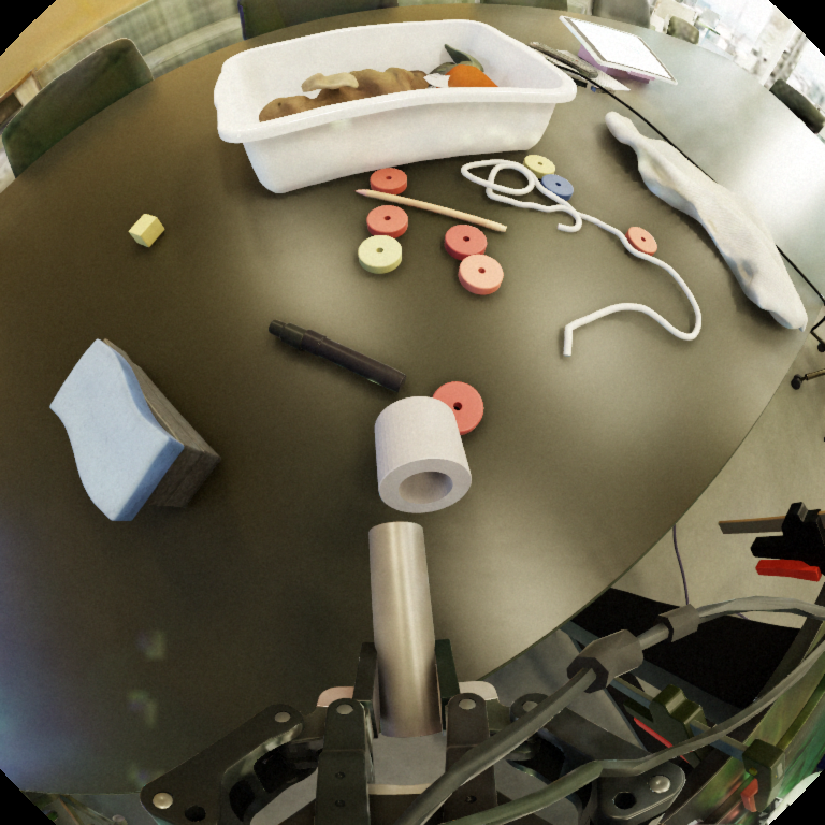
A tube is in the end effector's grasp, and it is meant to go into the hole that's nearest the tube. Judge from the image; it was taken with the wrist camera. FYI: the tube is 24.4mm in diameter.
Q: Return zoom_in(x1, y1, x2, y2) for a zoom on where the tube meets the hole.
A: zoom_in(170, 420, 510, 760)
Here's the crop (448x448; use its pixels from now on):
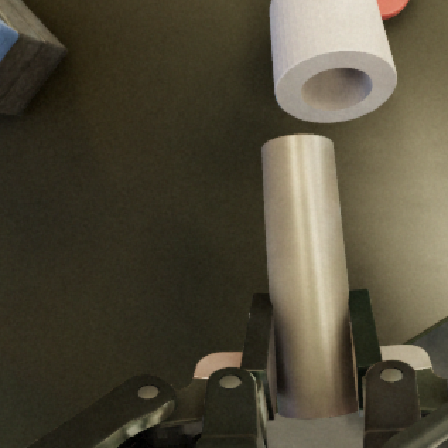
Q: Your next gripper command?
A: Swing the tube's rear end 2° right and 9° to the near side, pivoting on its leading end. Shift the tube 17 mm right and 3 mm to the far side. Then slide it straight in.
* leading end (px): [297, 146]
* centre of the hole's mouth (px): [336, 90]
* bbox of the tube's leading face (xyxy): [262, 133, 333, 158]
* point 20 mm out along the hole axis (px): [344, 135]
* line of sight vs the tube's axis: 70°
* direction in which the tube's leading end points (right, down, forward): [-0.09, -0.78, 0.62]
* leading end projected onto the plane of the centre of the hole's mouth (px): [291, 91]
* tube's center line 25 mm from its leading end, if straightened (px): [304, 214]
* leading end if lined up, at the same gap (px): [346, 145]
